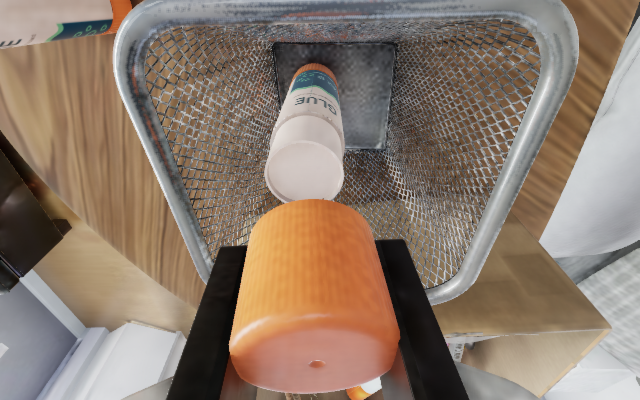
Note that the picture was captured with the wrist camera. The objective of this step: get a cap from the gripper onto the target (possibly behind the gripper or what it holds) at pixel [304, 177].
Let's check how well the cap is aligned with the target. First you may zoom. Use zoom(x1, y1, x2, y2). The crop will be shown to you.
zoom(130, 80, 450, 400)
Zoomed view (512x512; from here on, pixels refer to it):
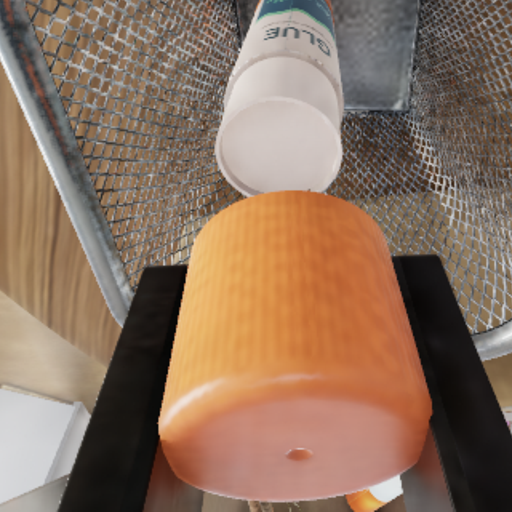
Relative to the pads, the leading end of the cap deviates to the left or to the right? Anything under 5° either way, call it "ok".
ok
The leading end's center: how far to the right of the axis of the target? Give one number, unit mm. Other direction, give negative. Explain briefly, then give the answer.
Leading end at [290, 266], target at [278, 155]
Gap along the axis ≈ 26.6 mm
Pushed straight on, it lands at [296, 164]
Its miss has a component of 18.1 px to the right
Scale that way ≈ 5.27 px/mm
Offset = 18.1 / 5.27 = 3.4 mm
Answer: 3.4
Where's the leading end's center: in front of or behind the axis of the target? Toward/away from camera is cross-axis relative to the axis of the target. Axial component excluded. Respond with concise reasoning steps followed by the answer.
Leading end at [290, 266], target at [278, 155]
Gap along the axis ≈ 26.6 mm
Pushed straight on, it lands at [296, 164]
Its miss has a component of 7.1 px away from the viewer
Scale that way ≈ 4.44 px/mm
Offset = 7.1 / 4.44 = 1.6 mm
Answer: Behind
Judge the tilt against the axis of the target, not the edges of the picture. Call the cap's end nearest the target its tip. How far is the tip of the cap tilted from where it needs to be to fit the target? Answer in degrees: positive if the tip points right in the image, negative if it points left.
-4°
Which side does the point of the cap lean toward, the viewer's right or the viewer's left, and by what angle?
The viewer's left, 4°
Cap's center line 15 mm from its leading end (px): [295, 365]
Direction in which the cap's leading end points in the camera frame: [-0.06, -0.61, 0.79]
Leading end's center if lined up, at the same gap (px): [267, 256]
